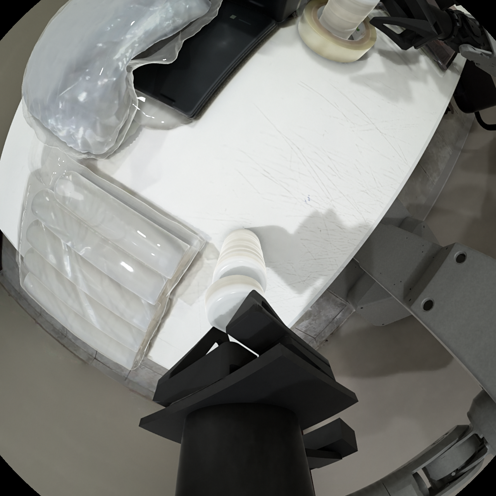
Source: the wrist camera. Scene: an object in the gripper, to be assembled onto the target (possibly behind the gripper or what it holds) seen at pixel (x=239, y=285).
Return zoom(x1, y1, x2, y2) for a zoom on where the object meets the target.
zoom(170, 260, 300, 390)
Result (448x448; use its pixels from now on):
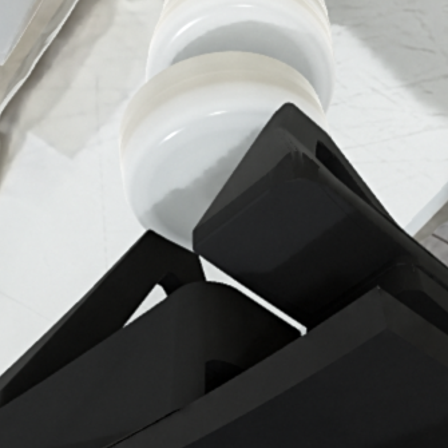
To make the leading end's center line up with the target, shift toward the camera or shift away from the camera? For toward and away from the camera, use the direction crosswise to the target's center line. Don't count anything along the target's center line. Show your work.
Leading end at (222, 135), target at (240, 88)
Gap along the axis ≈ 12.8 mm
Pushed straight on, it lands at (223, 111)
Its miss has a component of 24.0 px away from the camera
Scale that way ≈ 3.22 px/mm
Offset = 24.0 / 3.22 = 7.5 mm
Answer: Toward
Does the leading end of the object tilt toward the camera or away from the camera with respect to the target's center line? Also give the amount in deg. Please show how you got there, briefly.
Leading end at (222, 135)
10 mm back along its center line: (227, 161)
If it were straight, that would be at (220, 155)
The difference has a component of 5.9 px away from the camera
At about 3.35 px/mm, that's 5.9 / 3.35 = 1.8 mm
Its tail end leans asin(1.8 / 10) = 10° that way, so its leading end points toward the camera
Answer: Toward, 10°
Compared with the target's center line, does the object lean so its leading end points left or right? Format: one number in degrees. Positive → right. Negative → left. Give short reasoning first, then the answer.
Leading end at (222, 135)
10 mm back along its center line: (227, 161)
If it were straight, that would be at (220, 155)
The difference has a component of 7.6 px right
At about 4.03 px/mm, that's 7.6 / 4.03 = 1.9 mm
Its tail end leans asin(1.9 / 10) = 11° that way, so its leading end points left
Answer: -11
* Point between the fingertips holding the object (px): (235, 183)
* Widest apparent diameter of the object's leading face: 205 px
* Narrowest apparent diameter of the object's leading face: 152 px
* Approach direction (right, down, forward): [-0.01, -0.30, 0.95]
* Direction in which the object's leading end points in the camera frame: [-0.19, -0.47, 0.86]
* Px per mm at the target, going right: 3.7
